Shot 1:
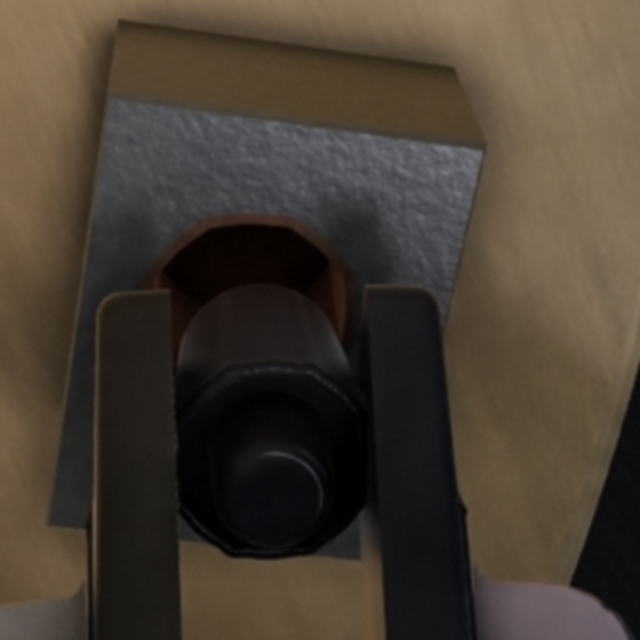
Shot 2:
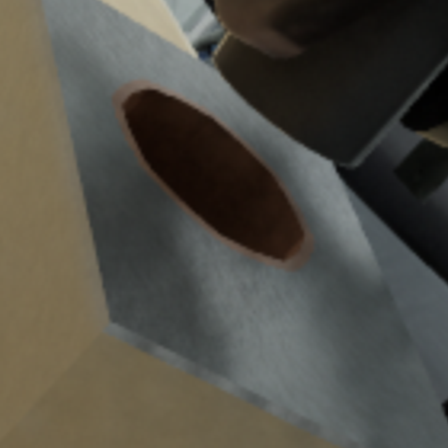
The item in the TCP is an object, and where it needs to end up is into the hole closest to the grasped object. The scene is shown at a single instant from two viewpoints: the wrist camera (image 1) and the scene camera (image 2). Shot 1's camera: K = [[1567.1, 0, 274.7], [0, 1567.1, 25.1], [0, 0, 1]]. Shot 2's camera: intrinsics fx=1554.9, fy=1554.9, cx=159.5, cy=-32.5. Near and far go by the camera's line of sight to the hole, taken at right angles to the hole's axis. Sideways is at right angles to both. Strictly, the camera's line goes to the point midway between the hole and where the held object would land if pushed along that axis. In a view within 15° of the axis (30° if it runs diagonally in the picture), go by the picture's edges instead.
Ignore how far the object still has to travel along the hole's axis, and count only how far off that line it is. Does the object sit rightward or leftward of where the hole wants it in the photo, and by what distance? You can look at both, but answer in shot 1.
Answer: Rightward, 0.7 mm
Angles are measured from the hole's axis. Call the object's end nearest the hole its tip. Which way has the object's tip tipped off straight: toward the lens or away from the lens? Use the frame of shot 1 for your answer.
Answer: Away from the lens, by 8.3°.
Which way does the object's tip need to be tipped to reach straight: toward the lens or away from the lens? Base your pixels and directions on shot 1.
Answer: Toward the lens, by 8.3°.
